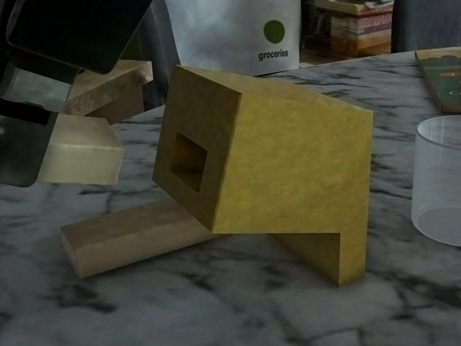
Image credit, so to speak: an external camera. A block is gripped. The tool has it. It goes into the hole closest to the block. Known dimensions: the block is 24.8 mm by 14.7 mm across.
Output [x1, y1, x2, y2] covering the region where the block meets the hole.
[50, 40, 280, 270]
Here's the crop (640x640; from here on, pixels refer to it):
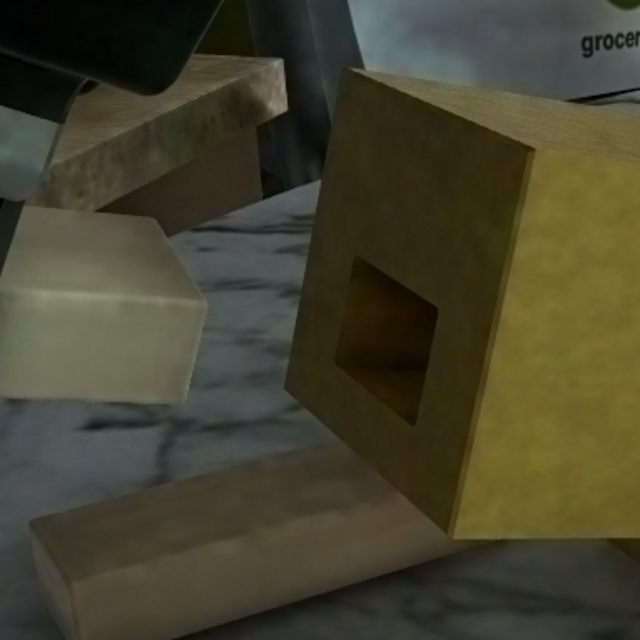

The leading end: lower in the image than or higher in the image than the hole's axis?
higher

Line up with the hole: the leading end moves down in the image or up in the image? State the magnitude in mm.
down, 1.9 mm

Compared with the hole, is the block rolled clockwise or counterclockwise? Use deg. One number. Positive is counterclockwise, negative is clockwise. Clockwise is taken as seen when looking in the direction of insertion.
-11

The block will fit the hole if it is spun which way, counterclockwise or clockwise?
counterclockwise

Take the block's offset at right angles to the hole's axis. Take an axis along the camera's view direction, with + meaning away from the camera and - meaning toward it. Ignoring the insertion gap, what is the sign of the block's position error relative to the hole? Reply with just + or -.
+

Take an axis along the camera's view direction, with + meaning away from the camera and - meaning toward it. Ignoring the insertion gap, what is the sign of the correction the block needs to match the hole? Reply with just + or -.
-

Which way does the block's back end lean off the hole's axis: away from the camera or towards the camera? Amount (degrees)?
away, 1 degree

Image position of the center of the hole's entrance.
(383, 337)

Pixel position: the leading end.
(171, 308)

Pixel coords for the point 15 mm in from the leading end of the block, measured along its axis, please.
(54, 301)

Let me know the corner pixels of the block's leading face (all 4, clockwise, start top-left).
(156, 215), (211, 302), (186, 406), (135, 313)

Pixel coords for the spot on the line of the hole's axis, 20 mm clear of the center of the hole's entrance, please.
(240, 328)

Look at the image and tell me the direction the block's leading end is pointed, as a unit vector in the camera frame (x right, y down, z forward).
[0.86, 0.04, 0.51]

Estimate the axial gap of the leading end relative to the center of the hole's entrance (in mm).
25.5 mm

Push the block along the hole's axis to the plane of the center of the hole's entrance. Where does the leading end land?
(350, 320)

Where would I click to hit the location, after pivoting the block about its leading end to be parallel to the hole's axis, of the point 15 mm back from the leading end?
(54, 300)

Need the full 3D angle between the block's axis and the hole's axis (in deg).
1 degree
